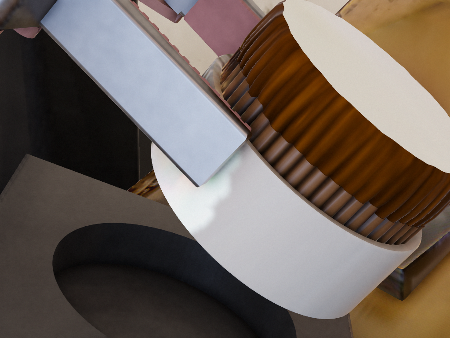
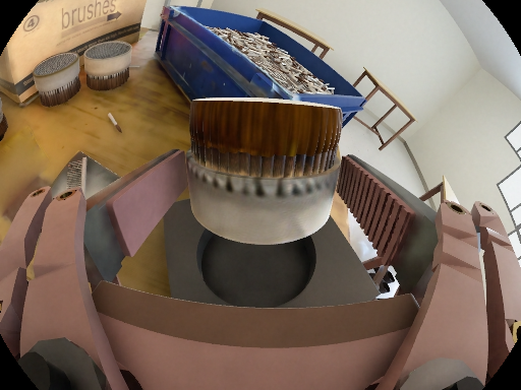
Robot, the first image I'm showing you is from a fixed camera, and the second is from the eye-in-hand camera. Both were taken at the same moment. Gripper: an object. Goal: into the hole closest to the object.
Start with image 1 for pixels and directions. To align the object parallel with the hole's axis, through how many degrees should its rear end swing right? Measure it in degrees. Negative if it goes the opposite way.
-17.1

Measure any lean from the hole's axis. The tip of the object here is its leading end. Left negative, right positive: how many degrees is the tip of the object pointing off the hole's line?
-17.1°

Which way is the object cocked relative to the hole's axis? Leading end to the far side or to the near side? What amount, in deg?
Far side, 3.6°

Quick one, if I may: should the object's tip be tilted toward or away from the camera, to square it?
Toward

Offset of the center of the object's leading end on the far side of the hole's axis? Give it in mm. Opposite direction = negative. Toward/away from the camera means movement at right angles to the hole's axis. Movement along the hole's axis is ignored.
-4

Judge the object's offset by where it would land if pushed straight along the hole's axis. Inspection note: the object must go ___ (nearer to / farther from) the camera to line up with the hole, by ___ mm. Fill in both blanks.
Farther from, 4 mm

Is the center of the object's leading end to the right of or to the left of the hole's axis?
Right

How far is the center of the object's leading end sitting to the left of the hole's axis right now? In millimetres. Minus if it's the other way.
-13
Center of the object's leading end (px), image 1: (257, 214)
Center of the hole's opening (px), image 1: (177, 293)
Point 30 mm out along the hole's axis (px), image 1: (210, 216)
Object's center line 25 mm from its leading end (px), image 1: (309, 159)
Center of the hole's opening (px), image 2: (256, 250)
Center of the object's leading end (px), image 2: (260, 198)
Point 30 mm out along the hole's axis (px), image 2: (258, 225)
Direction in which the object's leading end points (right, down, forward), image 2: [-0.05, 0.88, 0.47]
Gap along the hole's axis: 38 mm
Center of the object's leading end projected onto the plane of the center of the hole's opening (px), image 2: (258, 233)
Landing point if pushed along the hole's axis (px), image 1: (212, 314)

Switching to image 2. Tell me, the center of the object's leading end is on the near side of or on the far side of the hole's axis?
Far side
